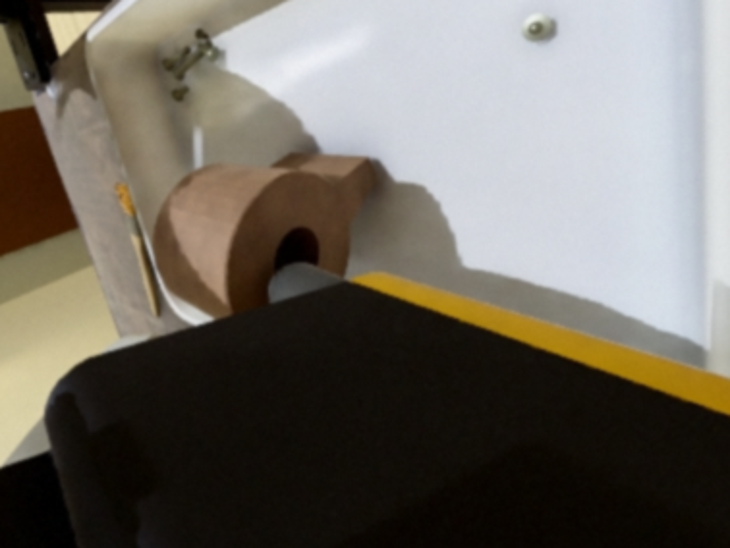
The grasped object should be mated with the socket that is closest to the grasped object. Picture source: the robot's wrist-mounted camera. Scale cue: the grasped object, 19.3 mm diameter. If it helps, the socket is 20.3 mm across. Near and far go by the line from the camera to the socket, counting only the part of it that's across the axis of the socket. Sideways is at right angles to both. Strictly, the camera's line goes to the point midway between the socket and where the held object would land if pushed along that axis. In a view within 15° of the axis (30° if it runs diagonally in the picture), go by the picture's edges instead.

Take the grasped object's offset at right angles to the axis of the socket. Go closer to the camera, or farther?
Farther.

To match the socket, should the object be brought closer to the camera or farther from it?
Farther

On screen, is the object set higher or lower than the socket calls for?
lower

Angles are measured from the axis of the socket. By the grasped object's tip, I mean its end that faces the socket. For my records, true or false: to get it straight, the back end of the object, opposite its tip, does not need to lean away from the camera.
False

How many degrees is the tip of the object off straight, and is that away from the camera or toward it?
12°, away from the camera

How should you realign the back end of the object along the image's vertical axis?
Tilt it up

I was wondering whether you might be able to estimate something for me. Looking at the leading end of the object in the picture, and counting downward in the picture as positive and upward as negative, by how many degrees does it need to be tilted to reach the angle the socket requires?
+7°
